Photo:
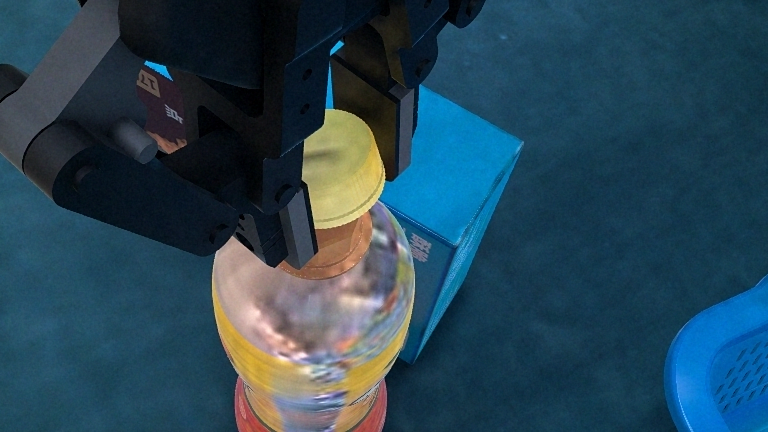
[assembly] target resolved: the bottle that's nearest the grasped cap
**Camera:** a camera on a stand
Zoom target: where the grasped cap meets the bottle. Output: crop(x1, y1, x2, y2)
crop(210, 110, 440, 340)
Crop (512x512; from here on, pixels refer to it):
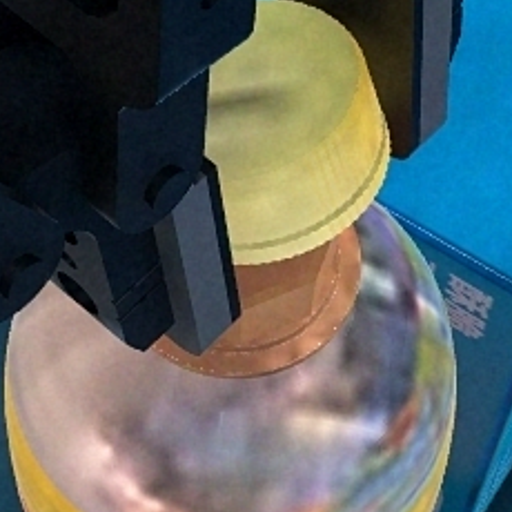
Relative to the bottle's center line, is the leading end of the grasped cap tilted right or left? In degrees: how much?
16° right
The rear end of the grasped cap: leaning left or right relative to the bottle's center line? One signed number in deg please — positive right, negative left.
-16
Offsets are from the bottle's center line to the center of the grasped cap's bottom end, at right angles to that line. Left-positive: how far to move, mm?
3 mm
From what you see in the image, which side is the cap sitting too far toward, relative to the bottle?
The right
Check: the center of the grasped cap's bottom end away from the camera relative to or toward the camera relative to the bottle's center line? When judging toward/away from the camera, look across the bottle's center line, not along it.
Away
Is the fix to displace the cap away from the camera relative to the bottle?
No
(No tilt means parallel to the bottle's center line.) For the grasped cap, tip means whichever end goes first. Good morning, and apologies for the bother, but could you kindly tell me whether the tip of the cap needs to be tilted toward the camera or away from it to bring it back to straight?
Away
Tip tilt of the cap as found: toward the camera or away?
As found, the tip is tilted 12° toward the camera.
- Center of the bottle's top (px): (238, 215)
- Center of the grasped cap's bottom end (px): (264, 164)
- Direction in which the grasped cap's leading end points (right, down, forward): [0.17, 0.62, 0.76]
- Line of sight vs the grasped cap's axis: 43°
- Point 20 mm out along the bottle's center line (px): (244, 135)
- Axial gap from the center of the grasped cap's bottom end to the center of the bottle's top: 8 mm
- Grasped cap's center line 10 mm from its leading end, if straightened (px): (268, 123)
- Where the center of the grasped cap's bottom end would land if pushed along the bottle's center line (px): (261, 195)
